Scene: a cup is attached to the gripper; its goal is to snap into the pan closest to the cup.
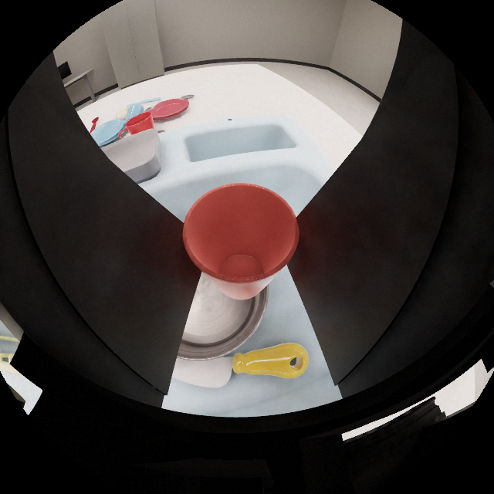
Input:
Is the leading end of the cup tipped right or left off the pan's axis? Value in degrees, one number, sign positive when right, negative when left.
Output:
2

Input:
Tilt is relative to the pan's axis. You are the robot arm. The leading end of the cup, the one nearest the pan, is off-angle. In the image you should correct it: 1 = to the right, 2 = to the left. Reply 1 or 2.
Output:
2

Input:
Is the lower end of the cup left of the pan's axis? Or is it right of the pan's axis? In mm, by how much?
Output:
31 mm right

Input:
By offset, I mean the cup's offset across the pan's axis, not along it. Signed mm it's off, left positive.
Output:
-31 mm

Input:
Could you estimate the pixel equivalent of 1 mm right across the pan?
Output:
1.4

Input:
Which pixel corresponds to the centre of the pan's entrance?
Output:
(193, 286)

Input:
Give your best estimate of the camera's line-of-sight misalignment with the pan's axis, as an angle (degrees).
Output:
17

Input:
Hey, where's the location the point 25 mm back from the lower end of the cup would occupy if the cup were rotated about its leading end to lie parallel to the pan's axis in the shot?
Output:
(242, 263)

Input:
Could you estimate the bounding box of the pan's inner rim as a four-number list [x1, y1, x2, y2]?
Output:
[131, 223, 265, 358]

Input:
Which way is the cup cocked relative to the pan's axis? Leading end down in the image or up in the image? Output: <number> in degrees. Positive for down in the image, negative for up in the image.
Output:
3

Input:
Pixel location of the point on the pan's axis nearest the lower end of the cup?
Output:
(191, 283)

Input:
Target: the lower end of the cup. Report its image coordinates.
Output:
(241, 276)

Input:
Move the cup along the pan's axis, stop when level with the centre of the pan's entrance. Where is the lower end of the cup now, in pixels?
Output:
(241, 278)

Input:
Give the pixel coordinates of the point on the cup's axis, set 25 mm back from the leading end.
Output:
(241, 260)

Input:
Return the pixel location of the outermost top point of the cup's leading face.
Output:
(241, 253)

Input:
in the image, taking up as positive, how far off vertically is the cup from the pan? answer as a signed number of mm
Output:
+6 mm

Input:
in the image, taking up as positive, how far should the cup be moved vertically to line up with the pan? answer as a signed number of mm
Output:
-6 mm

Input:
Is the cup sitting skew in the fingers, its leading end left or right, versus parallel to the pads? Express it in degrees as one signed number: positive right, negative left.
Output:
-3

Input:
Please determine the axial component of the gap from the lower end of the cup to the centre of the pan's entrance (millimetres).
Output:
7

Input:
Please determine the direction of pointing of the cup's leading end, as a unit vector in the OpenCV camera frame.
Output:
[-0.02, 0.45, 0.89]
